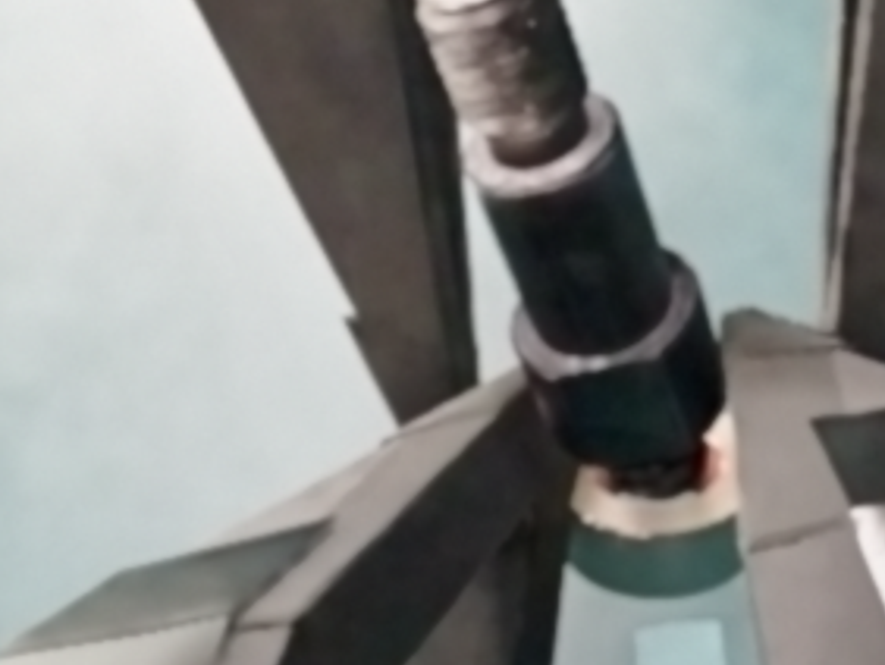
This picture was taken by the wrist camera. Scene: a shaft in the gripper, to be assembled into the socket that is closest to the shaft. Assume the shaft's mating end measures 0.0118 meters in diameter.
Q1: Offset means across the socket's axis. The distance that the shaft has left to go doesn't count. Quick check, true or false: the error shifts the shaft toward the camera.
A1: True
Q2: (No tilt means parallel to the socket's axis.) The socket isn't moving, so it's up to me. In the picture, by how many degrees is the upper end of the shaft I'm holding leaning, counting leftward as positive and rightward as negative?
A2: 12°
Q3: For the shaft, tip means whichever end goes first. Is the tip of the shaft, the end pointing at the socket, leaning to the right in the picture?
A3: Yes
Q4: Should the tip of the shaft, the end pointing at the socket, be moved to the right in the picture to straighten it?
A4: No
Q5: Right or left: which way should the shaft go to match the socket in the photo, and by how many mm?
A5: Left, 0.6 mm
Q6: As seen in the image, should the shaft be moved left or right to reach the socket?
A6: Left
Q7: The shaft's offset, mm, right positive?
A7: 0.6 mm
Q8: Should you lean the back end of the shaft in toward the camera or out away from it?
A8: away
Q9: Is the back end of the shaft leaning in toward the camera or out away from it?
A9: toward
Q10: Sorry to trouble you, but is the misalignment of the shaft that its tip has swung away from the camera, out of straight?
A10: Yes
